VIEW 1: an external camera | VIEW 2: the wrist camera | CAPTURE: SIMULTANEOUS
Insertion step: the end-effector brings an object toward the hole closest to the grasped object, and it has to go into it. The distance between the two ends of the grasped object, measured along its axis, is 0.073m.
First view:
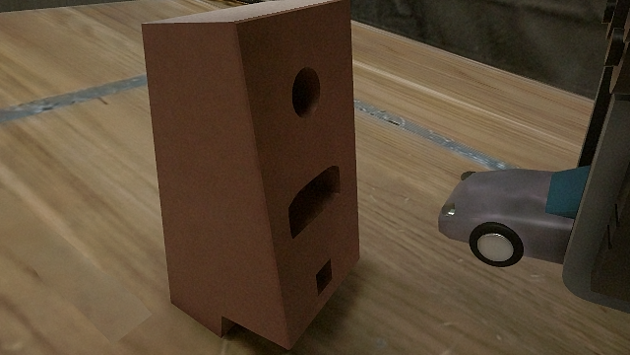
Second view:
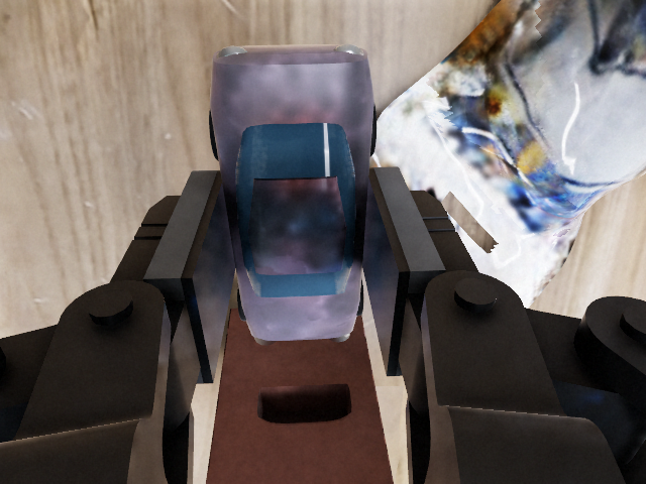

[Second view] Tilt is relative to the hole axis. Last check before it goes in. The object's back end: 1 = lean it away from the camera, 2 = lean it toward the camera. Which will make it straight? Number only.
1
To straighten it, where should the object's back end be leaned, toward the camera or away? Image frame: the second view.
It should be leaned away from the camera.
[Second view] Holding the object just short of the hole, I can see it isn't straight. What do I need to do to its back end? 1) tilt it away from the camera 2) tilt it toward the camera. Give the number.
1
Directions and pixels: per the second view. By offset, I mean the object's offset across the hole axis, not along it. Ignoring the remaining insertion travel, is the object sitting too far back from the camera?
No.
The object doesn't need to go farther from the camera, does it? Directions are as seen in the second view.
Yes, it does.
